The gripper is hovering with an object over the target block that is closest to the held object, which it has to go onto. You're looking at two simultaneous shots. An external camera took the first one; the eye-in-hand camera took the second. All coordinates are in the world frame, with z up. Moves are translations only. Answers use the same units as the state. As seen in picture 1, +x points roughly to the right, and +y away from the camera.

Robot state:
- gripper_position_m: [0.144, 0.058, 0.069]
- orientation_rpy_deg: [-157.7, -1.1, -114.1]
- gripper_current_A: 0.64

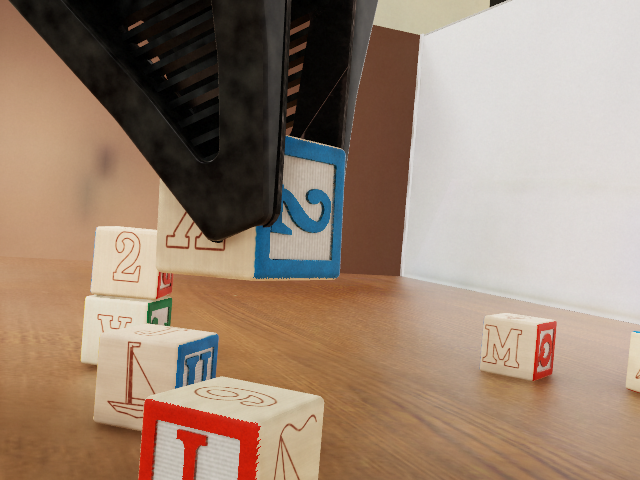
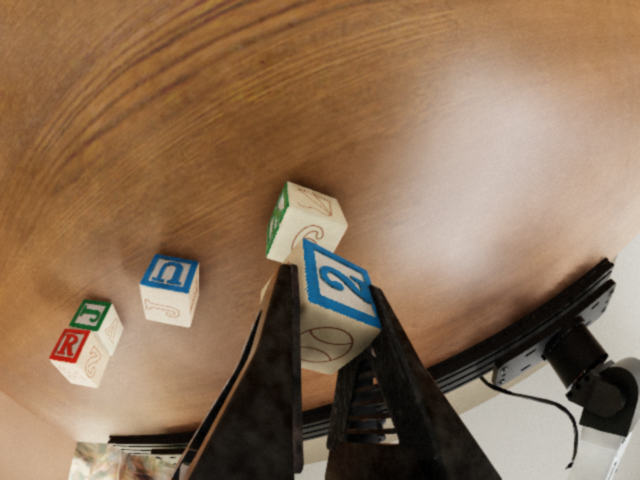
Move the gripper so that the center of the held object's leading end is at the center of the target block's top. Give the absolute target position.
[0.144, 0.058, 0.042]

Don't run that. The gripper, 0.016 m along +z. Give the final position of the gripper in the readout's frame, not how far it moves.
[0.144, 0.058, 0.085]
